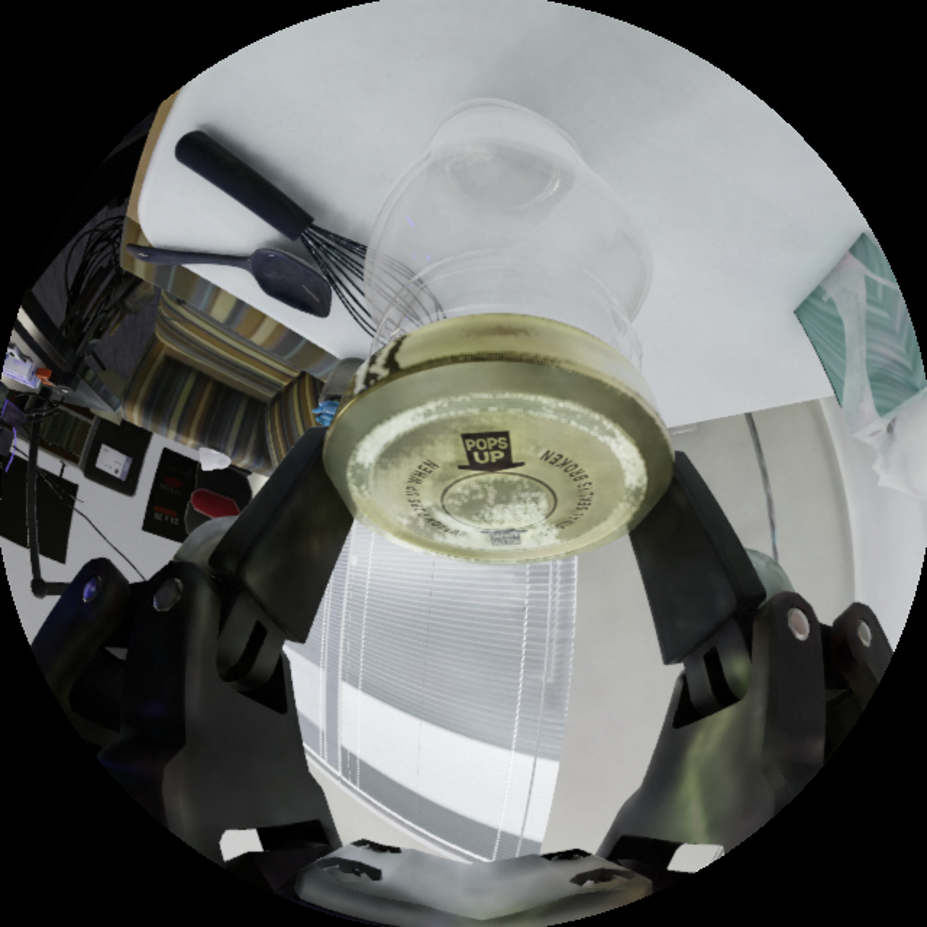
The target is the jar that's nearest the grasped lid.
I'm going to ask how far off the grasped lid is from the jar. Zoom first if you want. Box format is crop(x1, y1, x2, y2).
crop(190, 140, 710, 660)
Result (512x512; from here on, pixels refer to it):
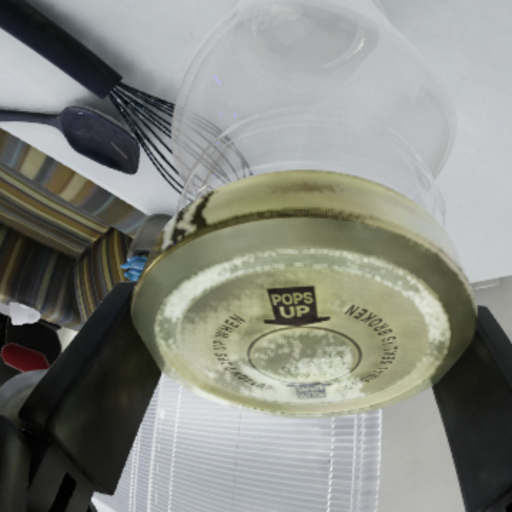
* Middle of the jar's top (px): (310, 261)
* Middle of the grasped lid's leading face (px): (303, 316)
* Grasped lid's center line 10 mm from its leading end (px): (302, 358)
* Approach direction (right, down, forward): [0.06, -0.93, 0.35]
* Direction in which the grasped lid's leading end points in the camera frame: [0.08, -0.80, 0.60]
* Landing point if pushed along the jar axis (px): (304, 261)
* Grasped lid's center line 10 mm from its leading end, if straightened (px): (302, 363)
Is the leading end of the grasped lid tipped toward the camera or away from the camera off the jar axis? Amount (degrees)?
Away, 16 degrees
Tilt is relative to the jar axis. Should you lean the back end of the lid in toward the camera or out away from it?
away
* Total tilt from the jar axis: 16 degrees
